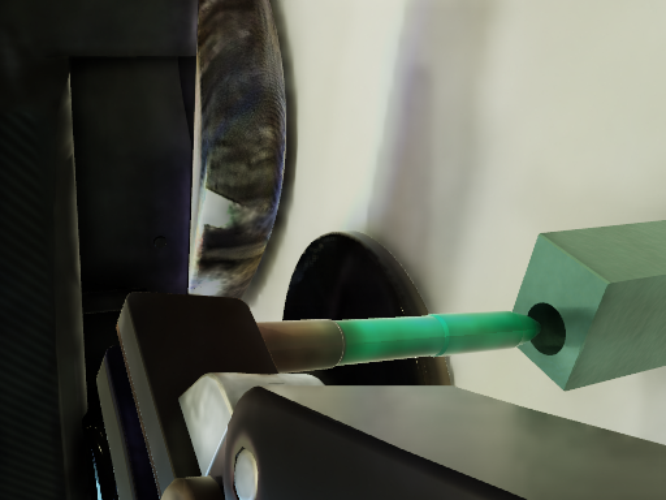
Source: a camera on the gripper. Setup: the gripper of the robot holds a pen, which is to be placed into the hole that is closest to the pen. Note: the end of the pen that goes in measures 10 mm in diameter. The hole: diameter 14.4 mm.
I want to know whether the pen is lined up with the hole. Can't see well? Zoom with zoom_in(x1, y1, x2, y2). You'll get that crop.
zoom_in(420, 260, 610, 450)
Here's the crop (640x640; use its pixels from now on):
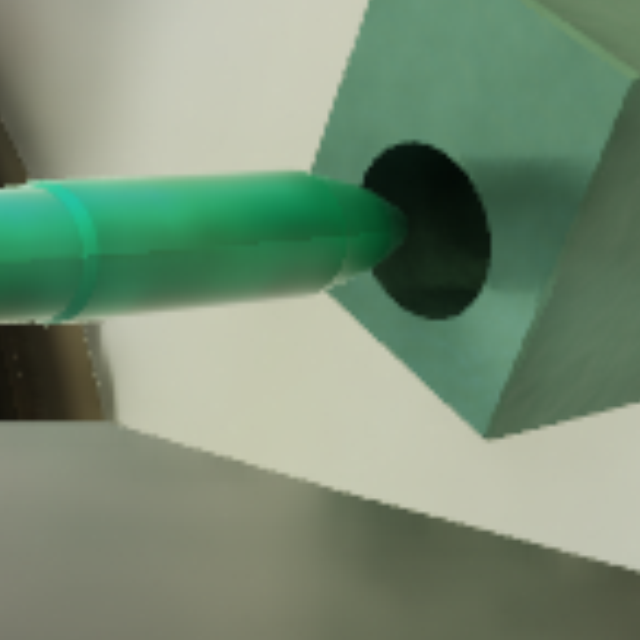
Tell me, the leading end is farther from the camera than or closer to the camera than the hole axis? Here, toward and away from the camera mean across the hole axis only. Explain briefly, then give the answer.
Leading end at (393, 225), hole at (421, 230)
Gap along the axis ≈ 1.2 mm
Pushed straight in, it lands at (404, 223)
Its miss has a component of 15.0 px farther from the camera
Scale that way ≈ 8.78 px/mm
Offset = 15.0 / 8.78 = 1.7 mm
So: Farther
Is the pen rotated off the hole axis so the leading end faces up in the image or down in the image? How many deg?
4° down
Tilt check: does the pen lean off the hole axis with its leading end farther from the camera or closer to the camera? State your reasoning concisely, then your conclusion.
If it were straight, the pen would be seen about 47° from end-on
It's seen about 34° from end-on
Its back end leans 47 - 34 = 13° closer to the camera, so its leading end points farther from the camera
So: Farther
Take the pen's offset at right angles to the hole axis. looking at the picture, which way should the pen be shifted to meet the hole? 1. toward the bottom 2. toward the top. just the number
1
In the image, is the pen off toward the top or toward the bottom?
Top
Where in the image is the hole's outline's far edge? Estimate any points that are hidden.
(360, 242)
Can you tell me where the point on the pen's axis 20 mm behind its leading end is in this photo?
(240, 237)
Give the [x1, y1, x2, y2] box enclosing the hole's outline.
[357, 142, 490, 319]
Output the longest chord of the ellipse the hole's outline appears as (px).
181
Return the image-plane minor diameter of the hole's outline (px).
127
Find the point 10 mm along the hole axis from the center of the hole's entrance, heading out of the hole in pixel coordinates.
(327, 248)
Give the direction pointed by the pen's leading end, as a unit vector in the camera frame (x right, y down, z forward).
[0.78, 0.03, 0.63]
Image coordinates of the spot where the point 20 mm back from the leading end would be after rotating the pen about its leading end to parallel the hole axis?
(200, 262)
